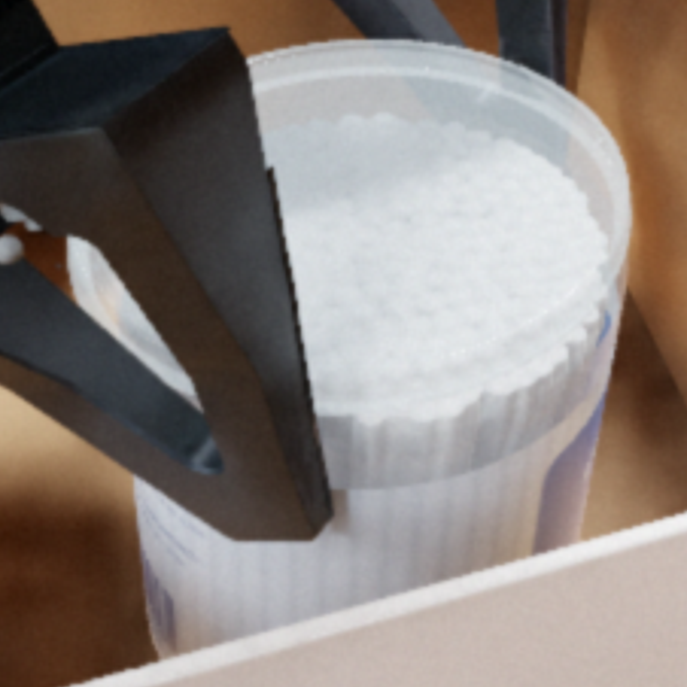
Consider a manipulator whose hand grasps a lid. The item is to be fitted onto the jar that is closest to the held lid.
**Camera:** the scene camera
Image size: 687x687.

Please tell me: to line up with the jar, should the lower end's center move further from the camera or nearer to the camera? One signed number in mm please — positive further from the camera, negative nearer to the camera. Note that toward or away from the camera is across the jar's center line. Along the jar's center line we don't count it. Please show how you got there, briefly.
Lower end at [366, 215], jar at [385, 248]
Gap along the axis ≈ 5.7 mm
Pushed straight on, it lands at [365, 242]
Its miss has a component of 6.2 px further from the camera
Scale that way ≈ 4.37 px/mm
Offset = 6.2 / 4.37 = 1.4 mm
=> -1.4

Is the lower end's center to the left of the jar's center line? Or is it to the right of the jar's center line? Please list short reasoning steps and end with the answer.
Lower end at [366, 215], jar at [385, 248]
Gap along the axis ≈ 5.7 mm
Pushed straight on, it lands at [365, 242]
Its miss has a component of 20.8 px to the left
Scale that way ≈ 6.75 px/mm
Offset = 20.8 / 6.75 = 3.1 mm
=> Left
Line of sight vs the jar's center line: 47°
